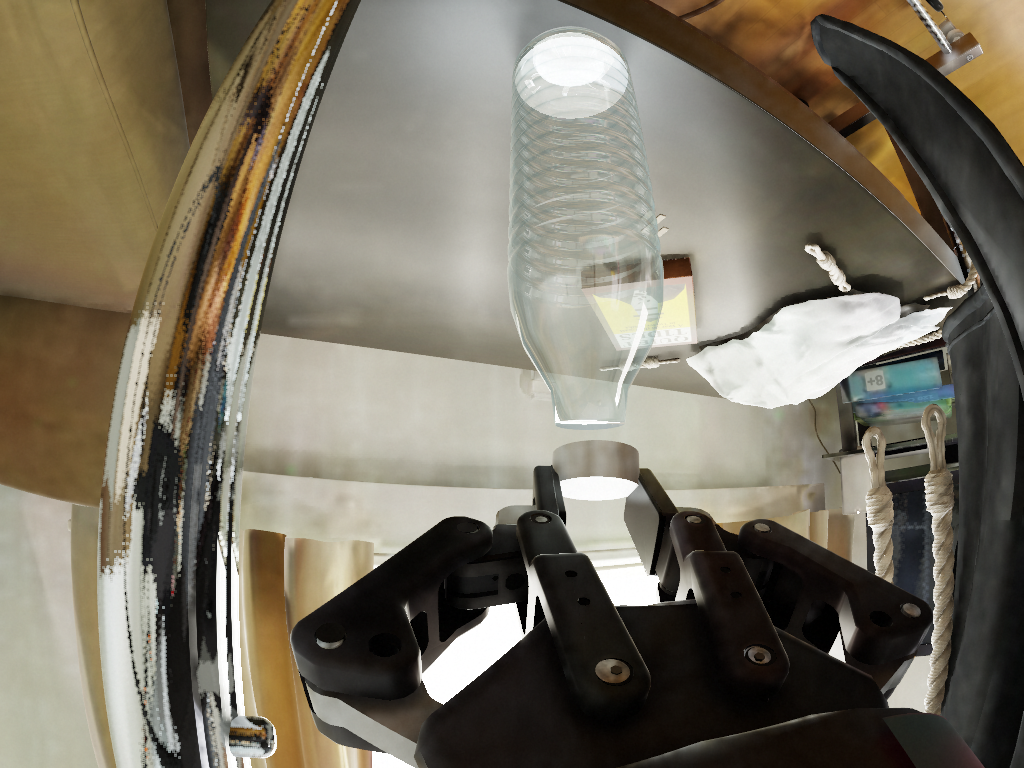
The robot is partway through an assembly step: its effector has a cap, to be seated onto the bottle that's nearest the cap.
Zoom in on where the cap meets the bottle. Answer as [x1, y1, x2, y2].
[530, 390, 690, 550]
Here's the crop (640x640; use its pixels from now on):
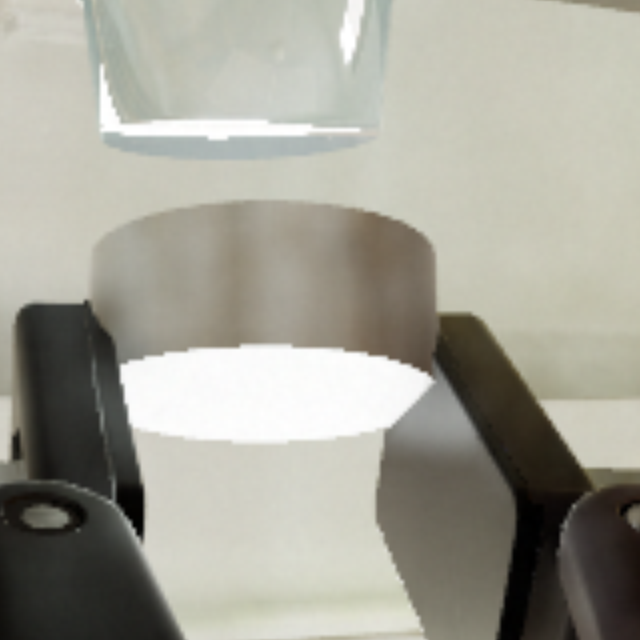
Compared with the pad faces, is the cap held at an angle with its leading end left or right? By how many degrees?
Right, 1°
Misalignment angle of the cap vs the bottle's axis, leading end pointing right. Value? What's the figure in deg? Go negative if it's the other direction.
1
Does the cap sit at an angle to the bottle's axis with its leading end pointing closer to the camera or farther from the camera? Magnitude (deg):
Farther, 13°
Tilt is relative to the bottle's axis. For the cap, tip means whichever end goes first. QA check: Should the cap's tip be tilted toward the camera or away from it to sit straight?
The tip should be tilted 13° toward the camera.
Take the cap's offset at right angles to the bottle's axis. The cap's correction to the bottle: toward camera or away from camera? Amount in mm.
Away from camera, 4 mm.
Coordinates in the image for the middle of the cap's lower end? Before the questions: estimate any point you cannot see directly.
(262, 262)
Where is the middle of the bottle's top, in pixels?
(241, 136)
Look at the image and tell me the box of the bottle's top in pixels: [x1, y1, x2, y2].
[98, 108, 383, 160]
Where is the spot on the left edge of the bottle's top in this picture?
(97, 140)
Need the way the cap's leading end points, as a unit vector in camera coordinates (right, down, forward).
[0.06, -0.89, 0.46]
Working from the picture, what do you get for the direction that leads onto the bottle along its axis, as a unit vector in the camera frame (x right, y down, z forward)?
[0.01, -0.97, 0.26]
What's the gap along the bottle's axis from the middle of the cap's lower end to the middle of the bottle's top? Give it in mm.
12 mm
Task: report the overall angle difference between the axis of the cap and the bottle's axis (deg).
13°
